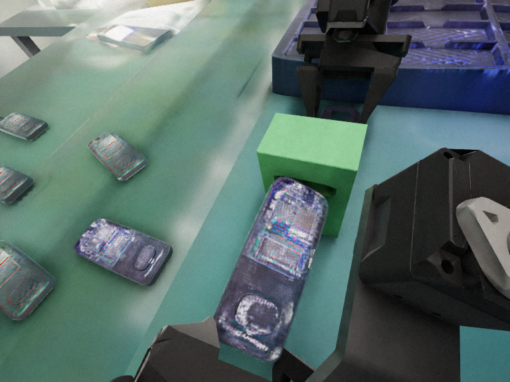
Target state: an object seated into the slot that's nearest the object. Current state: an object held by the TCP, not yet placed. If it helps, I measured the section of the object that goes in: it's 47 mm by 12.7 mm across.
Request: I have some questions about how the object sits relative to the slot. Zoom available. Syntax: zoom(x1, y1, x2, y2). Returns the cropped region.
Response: zoom(140, 102, 420, 382)
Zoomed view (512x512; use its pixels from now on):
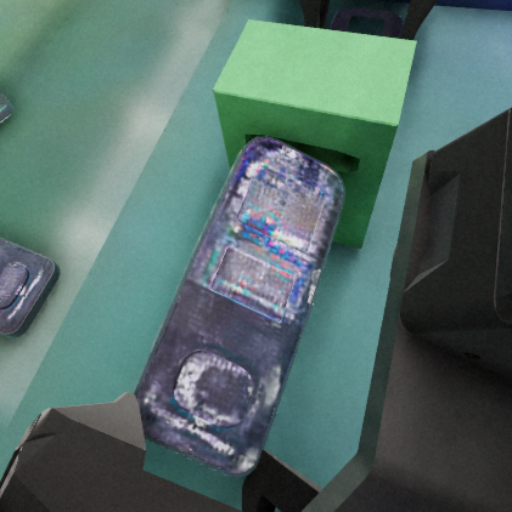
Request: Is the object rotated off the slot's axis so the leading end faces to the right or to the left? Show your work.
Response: Leading end at (299, 155)
50 mm back along its center line: (256, 265)
If it were straight, that would be at (261, 262)
The difference has a component of 4.1 px to the left
At about 2.74 px/mm, that's 4.1 / 2.74 = 1.5 mm
Its back end leans asin(1.5 / 50) = 2° that way, so its leading end points to the right
Final answer: Right
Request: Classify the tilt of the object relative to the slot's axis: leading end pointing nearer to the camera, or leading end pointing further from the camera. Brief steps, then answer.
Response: If it were straight, the object would be seen about 56° from end-on
It's seen about 63° from end-on
Its back end leans 63 - 56 = 7° further from the camera, so its leading end points nearer to the camera
Final answer: Nearer
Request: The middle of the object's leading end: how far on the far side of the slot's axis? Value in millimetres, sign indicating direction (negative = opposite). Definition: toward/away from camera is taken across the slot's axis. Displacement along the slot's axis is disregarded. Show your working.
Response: Leading end at (299, 155), slot at (299, 152)
Gap along the axis ≈ 1.6 mm
Pushed straight in, it lands at (300, 152)
Its miss has a component of 0.7 px nearer to the camera
Scale that way ≈ 1.34 px/mm
Offset = 0.7 / 1.34 = 0.5 mm
Final answer: -0.5
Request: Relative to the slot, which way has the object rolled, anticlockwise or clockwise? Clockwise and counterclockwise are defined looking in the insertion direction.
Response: Clockwise
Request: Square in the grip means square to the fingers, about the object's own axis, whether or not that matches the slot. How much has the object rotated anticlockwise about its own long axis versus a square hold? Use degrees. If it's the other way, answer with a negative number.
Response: 0
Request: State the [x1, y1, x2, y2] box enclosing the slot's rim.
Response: [245, 134, 359, 171]
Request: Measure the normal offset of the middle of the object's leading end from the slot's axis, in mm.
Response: 0.5
